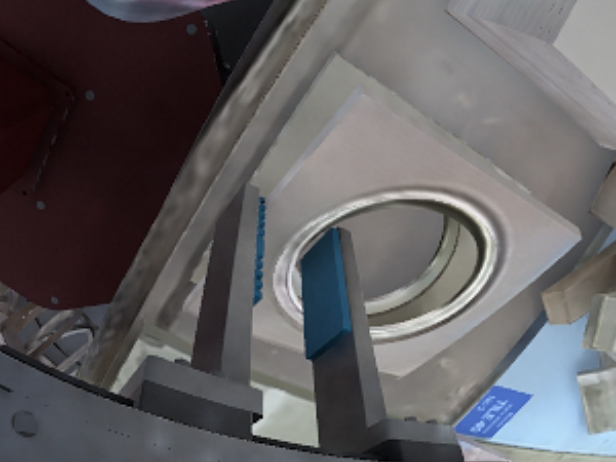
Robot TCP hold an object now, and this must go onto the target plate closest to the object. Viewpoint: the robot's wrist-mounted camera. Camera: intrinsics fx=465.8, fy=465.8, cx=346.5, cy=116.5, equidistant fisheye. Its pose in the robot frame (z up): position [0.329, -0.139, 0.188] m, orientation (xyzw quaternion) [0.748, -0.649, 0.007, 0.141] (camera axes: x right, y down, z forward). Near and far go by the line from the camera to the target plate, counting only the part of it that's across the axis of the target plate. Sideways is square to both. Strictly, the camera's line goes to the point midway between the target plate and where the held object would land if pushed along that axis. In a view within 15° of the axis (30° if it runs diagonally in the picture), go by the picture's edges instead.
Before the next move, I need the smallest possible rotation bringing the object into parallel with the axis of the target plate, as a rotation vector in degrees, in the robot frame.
[2, 19, 0]
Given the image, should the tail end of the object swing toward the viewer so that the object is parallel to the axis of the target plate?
Yes
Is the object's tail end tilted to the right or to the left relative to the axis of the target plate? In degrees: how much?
Left, 12°
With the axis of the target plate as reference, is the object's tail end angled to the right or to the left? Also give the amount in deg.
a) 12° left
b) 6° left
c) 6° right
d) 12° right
a
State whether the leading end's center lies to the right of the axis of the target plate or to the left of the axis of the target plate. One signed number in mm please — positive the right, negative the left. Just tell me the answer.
-0.9
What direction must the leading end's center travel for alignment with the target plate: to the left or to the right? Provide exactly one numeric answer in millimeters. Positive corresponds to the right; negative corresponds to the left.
0.9
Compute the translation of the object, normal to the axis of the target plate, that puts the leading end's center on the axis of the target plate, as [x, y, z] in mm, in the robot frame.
[0.6, -0.7, 0.0]
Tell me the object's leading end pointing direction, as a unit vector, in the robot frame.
[0.32, -0.03, -0.95]
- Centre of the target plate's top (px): [370, 239]
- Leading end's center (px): [386, 274]
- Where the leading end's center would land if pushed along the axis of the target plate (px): [368, 240]
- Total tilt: 19°
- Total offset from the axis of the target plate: 0.9 mm
